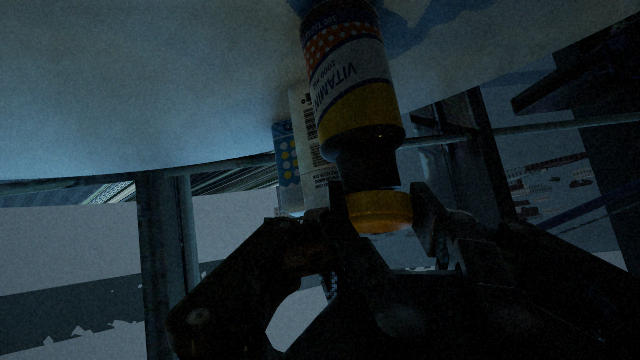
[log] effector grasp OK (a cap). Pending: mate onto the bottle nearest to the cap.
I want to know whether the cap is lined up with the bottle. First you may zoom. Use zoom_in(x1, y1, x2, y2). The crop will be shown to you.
zoom_in(320, 140, 460, 280)
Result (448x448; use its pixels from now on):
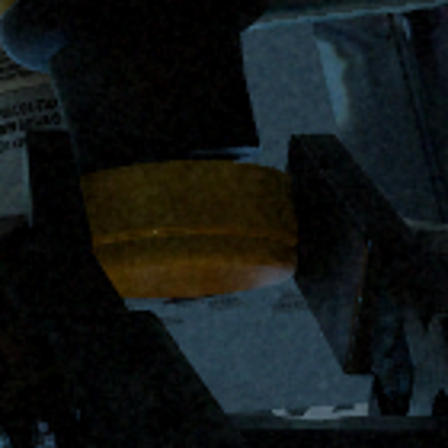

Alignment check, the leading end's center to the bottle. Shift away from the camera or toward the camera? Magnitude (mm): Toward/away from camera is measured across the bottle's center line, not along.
Hard to tell from this view: somewhere between 4.0 mm toward and 15.0 mm away. A closer look or another angle would help.

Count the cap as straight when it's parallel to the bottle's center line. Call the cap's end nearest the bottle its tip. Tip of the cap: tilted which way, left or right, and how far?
6° to the right

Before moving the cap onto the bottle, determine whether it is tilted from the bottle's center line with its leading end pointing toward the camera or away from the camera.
Away

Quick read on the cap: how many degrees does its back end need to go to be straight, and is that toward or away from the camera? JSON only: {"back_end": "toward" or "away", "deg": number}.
{"back_end": "away", "deg": 7}

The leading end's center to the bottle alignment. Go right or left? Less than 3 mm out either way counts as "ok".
ok
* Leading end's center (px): x=169, y=192
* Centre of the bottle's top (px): x=167, y=170
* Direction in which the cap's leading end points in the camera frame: [-0.03, -0.96, 0.29]
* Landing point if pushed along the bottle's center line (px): x=165, y=170
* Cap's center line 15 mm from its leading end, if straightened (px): x=187, y=281
